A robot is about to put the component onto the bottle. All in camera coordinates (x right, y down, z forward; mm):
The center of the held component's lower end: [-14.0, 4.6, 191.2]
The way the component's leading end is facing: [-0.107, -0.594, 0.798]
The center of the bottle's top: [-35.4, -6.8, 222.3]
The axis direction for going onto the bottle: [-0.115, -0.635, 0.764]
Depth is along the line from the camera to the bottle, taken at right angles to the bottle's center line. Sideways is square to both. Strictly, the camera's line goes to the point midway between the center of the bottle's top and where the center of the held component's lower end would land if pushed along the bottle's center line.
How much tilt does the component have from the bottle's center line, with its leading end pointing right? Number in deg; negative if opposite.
1

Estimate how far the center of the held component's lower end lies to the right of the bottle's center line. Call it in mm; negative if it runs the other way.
17.2

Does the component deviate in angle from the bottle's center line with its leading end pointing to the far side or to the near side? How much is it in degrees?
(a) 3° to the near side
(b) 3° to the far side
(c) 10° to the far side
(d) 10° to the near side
b

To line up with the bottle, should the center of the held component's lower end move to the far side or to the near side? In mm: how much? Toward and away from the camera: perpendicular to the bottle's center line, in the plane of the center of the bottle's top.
12.0 mm to the far side
